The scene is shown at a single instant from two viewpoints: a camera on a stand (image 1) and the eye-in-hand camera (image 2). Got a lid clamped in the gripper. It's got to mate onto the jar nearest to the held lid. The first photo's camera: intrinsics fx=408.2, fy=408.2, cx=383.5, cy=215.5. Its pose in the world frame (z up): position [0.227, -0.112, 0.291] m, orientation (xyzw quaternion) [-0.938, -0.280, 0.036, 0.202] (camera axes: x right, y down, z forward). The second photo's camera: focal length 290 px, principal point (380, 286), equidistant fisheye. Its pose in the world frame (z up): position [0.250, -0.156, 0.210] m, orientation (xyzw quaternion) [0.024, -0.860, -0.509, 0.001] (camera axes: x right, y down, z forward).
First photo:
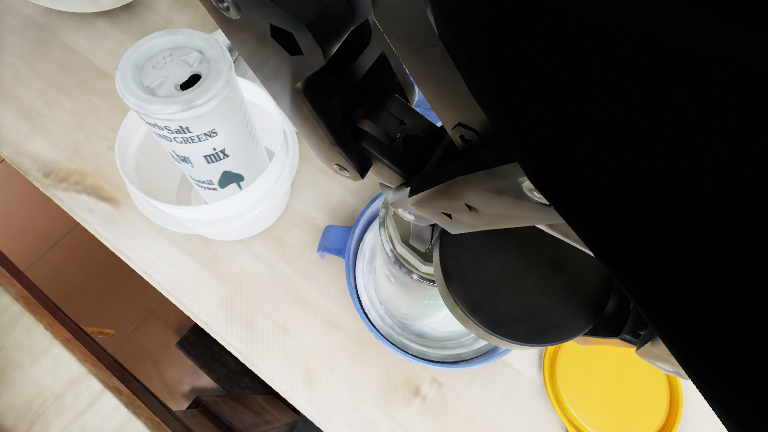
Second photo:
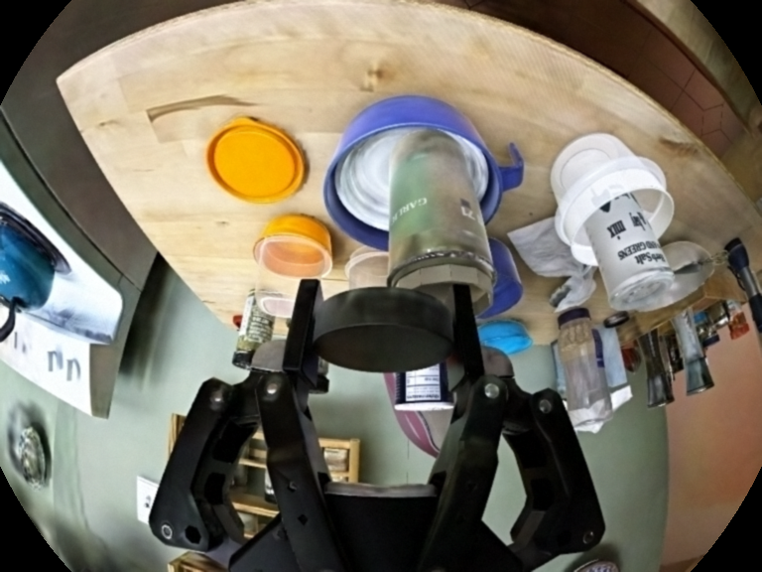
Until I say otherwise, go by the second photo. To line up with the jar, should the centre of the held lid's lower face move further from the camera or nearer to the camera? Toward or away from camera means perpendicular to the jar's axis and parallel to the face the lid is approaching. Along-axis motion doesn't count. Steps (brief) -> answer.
The second photo: leading end at (383, 322), jar at (443, 306)
The first photo: leading end at (513, 265), jar at (449, 212)
Let g be the gap along the axis, d the offset away from the second photo's camera, and s the offset to the right in the second photo
s ≈ -24.0 mm
In the second photo it looks 4.2 mm out along the axis: 0.91 g + 0.41 d + 0.04 s = 4.2
In the first photo it looks -6.4 mm out along the axis: 0.45 g + 0.89 d - 0.05 s = -6.4
Solving: g = 12.3 mm, d = -14.8 mm
Final answer: Further
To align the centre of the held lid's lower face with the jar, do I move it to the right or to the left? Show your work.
Leading end at (383, 322), jar at (443, 306)
Gap along the axis ≈ 12.4 mm
Pushed straight on, it lands at (384, 292)
Its miss has a component of 59.0 px to the left
Scale that way ≈ 2.46 px/mm
Offset = 59.0 / 2.46 = 24.0 mm
Final answer: Right
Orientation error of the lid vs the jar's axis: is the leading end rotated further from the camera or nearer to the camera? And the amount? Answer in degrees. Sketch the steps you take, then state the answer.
Leading end at (383, 322)
10 mm back along its center line: (383, 348)
If it were straight, that would be at (383, 348)
The difference has a component of 0.6 px nearer to the camera
At about 0.86 px/mm, that's 0.6 / 0.86 = 0.7 mm
Its tail end leans asin(0.7 / 10) = 4° that way, so its leading end points further from the camera
Final answer: 4 deg further
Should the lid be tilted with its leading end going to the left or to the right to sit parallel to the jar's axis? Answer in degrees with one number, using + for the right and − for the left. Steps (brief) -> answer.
Leading end at (383, 322)
10 mm back along its center line: (383, 348)
If it were straight, that would be at (383, 348)
The difference has a component of 0.3 px to the right
At about 2.81 px/mm, that's 0.3 / 2.81 = 0.1 mm
Its tail end leans asin(0.1 / 10) = 1° that way, so its leading end points to the left
Final answer: 1
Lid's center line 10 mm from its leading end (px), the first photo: (524, 257)
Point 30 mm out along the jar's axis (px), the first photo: (468, 171)
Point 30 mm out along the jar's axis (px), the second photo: (448, 375)
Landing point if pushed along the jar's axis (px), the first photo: (501, 275)
